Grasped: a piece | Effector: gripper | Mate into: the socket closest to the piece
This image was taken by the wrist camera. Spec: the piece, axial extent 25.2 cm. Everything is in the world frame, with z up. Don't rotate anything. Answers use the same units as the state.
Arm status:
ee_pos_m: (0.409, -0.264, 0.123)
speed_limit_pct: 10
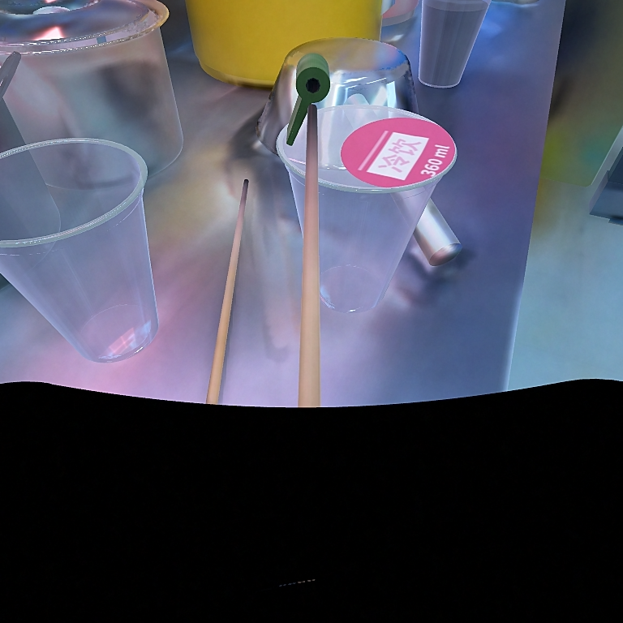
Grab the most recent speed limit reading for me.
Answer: 10%
